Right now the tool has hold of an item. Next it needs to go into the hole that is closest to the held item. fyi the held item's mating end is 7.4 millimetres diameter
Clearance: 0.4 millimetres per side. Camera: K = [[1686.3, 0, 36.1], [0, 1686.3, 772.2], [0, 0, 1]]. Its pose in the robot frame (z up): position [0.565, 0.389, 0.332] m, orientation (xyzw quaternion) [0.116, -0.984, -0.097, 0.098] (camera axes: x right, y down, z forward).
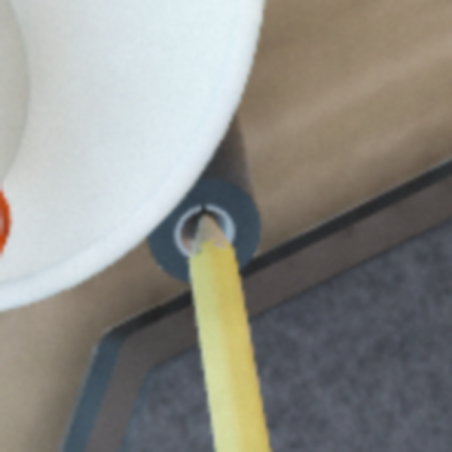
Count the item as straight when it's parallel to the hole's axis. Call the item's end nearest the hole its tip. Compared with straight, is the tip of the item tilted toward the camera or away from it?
The tip is tilted 3.3° toward the camera.
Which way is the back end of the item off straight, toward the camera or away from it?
Away from the camera, by 3.3°.
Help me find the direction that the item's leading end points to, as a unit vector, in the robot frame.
[0.03, -0.60, -0.80]
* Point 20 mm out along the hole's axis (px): [214, 295]
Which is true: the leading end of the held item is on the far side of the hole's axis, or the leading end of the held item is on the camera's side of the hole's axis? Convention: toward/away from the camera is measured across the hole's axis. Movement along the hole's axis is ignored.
Camera's side
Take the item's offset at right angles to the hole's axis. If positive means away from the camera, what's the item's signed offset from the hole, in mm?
-7.5 mm
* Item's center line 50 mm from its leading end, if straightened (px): [230, 378]
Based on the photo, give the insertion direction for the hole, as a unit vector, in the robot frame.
[0.00, -0.56, -0.83]
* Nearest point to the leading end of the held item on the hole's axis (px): [207, 250]
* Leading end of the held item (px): [204, 207]
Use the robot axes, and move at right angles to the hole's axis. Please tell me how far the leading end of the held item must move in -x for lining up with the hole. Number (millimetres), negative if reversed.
3.2
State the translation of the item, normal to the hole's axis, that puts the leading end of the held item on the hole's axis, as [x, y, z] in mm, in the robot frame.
[-3.2, 5.6, -3.8]
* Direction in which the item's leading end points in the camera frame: [-0.02, -0.75, 0.67]
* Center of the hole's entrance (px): [204, 233]
